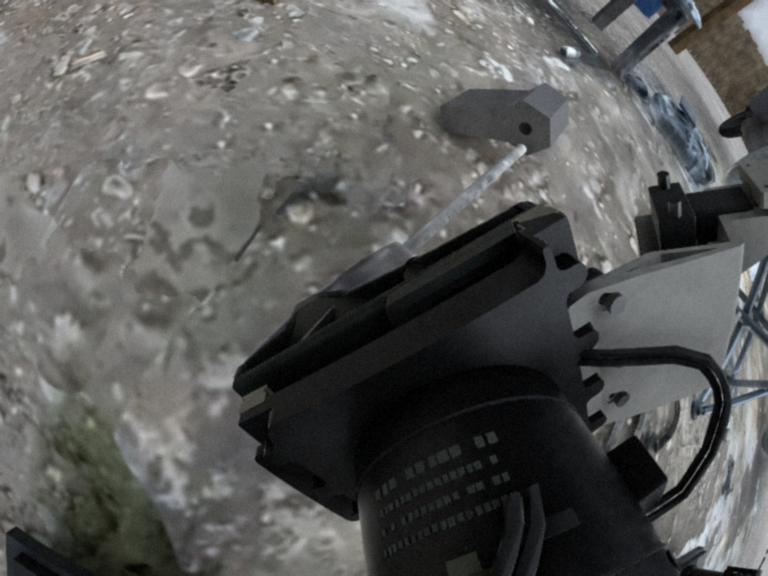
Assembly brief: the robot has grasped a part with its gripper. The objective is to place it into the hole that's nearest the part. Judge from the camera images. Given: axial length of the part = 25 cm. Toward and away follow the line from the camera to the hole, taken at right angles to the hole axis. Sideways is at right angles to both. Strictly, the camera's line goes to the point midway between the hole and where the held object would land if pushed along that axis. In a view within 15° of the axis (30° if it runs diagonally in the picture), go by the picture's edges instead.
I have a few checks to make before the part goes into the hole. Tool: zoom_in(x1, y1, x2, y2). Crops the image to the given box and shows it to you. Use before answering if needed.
zoom_in(470, 80, 570, 180)
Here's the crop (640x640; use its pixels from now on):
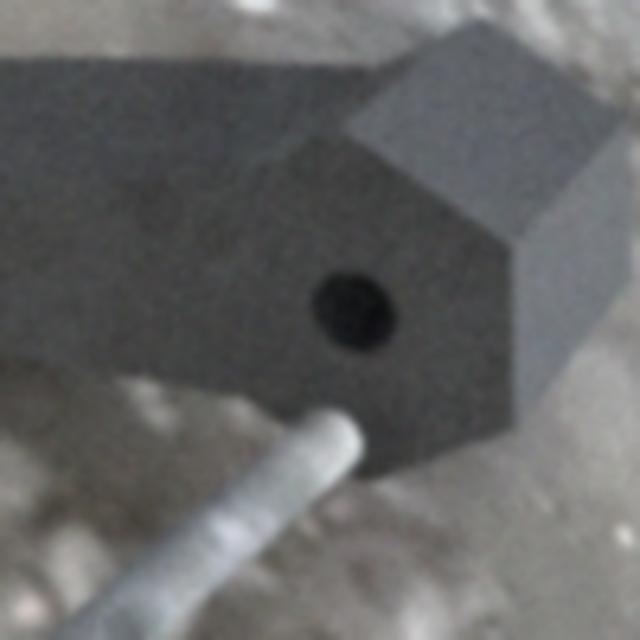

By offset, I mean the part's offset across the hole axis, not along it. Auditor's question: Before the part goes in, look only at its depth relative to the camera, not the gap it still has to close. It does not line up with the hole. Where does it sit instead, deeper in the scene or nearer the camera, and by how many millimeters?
Deeper in the scene, 9.9 mm

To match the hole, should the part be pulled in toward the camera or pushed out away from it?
Pulled in

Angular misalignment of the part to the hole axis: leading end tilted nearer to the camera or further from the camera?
nearer

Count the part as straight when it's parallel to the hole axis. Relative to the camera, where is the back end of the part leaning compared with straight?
Away from the camera
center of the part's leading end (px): (332, 438)
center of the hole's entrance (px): (354, 312)
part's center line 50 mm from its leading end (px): (114, 623)
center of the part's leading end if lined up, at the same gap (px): (325, 340)
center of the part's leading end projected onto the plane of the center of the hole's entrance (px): (360, 407)
